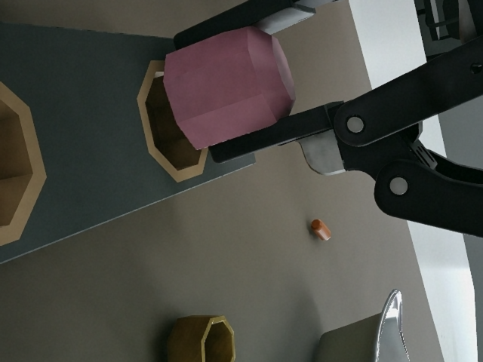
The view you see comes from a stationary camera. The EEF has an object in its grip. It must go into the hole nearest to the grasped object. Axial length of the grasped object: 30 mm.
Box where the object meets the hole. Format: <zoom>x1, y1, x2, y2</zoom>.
<zoom>90, 0, 350, 260</zoom>
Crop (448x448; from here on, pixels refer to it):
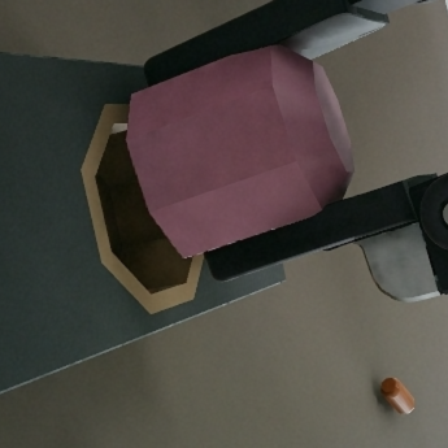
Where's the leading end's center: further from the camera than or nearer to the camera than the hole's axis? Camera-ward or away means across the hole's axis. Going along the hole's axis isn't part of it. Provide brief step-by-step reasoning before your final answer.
Leading end at (168, 177), hole at (151, 206)
Gap along the axis ≈ 5.9 mm
Pushed straight in, it lands at (140, 183)
Its miss has a component of 5.6 px nearer to the camera
Scale that way ≈ 3.1 px/mm
Offset = 5.6 / 3.1 = 1.8 mm
Answer: Nearer
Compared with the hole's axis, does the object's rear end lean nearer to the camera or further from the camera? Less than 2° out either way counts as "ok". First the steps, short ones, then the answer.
If it were straight, the object would be seen about 59° from end-on
It's seen about 70° from end-on
Its rear end leans 70 - 59 = 11° further from the camera, so its leading end points nearer to the camera
Answer: Further
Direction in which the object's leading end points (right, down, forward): [-0.92, 0.27, 0.30]
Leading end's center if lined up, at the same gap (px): (179, 200)
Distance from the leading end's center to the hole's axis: 4.6 mm
